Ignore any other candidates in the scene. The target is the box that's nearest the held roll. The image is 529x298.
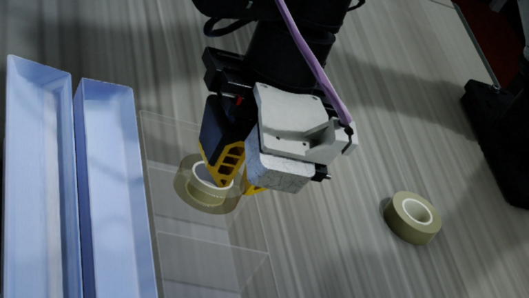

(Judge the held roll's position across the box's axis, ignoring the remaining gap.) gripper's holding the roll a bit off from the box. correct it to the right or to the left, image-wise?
to the right
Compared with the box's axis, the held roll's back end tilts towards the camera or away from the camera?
away
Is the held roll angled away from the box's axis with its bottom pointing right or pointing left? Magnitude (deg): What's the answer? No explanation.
right, 5 degrees
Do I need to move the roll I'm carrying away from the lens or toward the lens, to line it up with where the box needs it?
I need to move it toward the lens.
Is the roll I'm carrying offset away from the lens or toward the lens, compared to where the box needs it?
It's offset away from the lens.
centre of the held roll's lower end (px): (205, 192)
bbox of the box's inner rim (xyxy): [147, 166, 268, 252]
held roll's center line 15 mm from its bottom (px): (211, 177)
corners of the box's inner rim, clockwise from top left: (147, 166), (253, 191), (268, 252), (156, 230)
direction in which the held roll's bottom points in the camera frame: [-0.38, 0.77, 0.51]
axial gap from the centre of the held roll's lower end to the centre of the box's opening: 7.5 mm
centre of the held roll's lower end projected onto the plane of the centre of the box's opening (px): (201, 198)
